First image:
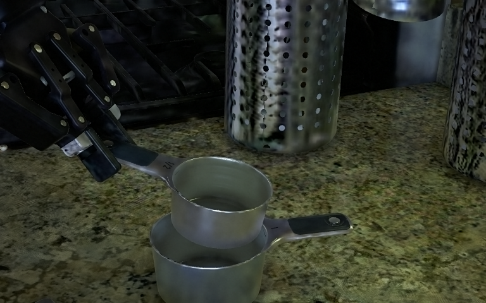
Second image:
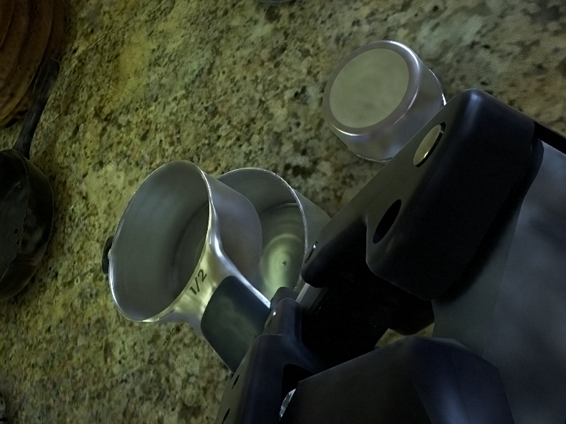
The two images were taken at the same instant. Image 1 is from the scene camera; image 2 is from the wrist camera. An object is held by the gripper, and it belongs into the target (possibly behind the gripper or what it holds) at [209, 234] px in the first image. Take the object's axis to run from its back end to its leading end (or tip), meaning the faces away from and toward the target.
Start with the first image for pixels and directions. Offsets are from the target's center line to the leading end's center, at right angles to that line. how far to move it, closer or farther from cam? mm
closer, 4.7 mm
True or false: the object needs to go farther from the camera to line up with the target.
False
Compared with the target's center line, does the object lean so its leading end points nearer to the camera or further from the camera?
Further
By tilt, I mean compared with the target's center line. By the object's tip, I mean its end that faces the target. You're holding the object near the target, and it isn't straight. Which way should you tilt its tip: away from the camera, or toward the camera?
toward
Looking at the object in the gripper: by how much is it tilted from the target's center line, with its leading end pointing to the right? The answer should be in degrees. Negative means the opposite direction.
-7
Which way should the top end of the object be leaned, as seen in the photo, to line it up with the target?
Left
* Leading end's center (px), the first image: [215, 222]
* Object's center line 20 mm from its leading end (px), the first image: [219, 199]
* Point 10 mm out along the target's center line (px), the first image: [209, 222]
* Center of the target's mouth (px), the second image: [232, 250]
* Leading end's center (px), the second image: [214, 255]
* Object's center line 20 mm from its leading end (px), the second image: [181, 245]
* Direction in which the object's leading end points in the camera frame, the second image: [0.64, 0.30, 0.70]
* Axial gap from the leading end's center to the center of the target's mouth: 7.0 mm
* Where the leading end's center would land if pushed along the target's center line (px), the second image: [224, 258]
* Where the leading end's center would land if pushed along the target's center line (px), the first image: [215, 230]
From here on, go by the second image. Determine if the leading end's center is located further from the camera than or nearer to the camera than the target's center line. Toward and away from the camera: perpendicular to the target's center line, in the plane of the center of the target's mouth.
Further
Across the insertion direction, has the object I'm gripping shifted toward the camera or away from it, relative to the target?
It has shifted away from the camera.
